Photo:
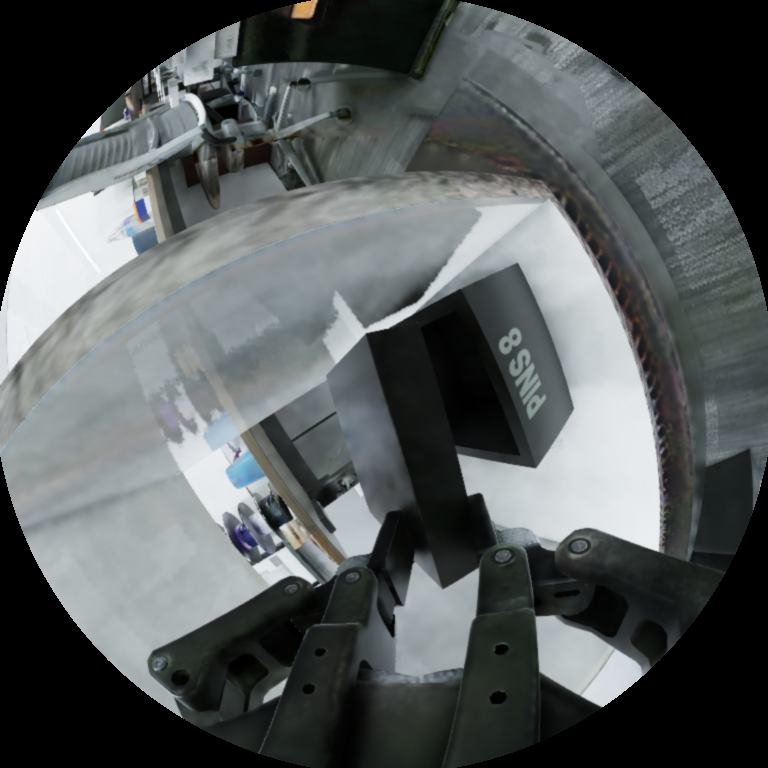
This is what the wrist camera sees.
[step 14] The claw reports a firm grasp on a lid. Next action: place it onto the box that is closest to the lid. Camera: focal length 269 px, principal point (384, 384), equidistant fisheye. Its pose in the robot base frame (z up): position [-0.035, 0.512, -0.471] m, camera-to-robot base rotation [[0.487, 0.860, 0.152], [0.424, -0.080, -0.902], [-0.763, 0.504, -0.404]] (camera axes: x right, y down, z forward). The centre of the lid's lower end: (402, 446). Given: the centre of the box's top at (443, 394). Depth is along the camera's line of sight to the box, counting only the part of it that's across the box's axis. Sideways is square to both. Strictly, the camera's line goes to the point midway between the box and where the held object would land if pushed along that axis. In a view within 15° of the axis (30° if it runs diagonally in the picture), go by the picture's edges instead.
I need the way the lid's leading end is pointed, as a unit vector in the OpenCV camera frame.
[0.90, -0.27, 0.35]

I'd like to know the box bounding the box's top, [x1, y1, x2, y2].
[371, 288, 536, 469]

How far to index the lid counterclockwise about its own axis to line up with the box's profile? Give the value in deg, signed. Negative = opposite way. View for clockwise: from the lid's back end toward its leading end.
-3.4

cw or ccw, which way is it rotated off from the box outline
ccw

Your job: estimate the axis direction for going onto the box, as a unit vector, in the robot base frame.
[0.00, 0.00, -1.00]

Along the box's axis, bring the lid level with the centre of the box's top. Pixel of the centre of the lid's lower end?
(456, 401)

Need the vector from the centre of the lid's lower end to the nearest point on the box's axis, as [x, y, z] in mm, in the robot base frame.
[-5.3, -8.7, 0.0]

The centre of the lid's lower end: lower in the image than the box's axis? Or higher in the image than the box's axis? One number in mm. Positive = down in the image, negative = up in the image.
8.2

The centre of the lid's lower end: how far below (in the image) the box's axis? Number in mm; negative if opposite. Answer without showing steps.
8.2

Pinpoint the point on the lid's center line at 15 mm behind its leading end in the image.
(375, 457)

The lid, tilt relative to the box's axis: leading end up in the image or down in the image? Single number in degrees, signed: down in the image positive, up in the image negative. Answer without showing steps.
15.8

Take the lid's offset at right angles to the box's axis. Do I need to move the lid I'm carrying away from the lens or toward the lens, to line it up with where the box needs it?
I need to move it away from the lens.

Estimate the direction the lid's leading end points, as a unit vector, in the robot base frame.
[0.26, 0.08, -0.96]

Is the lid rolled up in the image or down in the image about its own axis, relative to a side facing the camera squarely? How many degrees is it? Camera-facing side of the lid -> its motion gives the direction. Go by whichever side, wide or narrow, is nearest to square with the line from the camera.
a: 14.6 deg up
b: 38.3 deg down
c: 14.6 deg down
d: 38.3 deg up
c

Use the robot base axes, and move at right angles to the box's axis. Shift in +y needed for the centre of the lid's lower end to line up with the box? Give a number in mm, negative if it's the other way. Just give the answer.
-8.7

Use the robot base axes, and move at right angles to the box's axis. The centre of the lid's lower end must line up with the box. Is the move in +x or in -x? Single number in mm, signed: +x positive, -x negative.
-5.3

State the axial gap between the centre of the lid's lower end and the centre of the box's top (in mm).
43.2 mm
